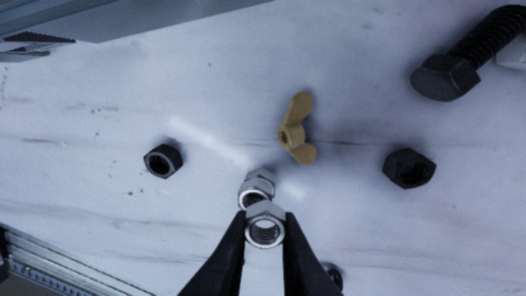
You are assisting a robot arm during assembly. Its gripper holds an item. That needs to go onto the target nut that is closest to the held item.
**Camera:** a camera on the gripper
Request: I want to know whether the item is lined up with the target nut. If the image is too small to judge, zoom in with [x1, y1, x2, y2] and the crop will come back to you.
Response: [210, 140, 330, 260]
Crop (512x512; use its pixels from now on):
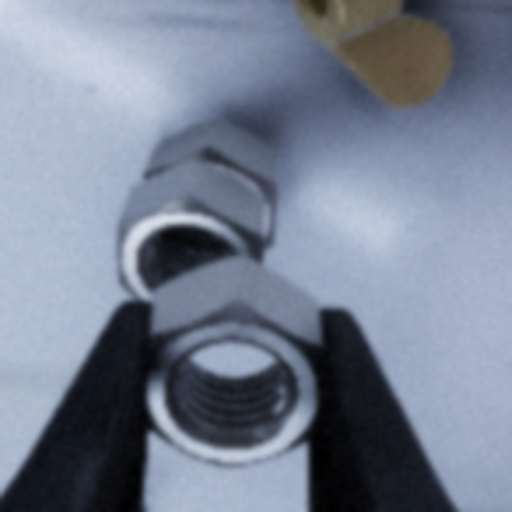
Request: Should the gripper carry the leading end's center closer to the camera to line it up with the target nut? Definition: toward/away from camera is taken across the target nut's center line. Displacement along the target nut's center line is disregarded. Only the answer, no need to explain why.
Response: no
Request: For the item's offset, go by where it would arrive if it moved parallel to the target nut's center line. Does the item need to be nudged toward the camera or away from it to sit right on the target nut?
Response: Away from it
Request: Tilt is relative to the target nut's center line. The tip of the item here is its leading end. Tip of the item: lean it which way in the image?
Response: Right
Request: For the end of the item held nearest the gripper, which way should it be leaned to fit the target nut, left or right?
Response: left
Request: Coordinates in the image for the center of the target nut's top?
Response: [186, 267]
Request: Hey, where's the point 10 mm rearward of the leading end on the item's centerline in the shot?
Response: [232, 383]
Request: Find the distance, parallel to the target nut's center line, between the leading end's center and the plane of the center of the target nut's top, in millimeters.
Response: 12.3 mm
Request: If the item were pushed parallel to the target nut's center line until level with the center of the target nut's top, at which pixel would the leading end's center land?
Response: [241, 270]
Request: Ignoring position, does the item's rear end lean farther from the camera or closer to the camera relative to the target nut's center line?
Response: closer
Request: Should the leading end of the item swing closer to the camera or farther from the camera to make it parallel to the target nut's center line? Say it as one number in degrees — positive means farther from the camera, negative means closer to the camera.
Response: -7.7
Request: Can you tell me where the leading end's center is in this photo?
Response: [233, 330]
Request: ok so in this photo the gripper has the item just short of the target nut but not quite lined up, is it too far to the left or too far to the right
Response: too far to the right
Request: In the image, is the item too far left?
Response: No
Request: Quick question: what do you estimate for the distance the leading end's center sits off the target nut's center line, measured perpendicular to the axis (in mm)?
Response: 8.8 mm
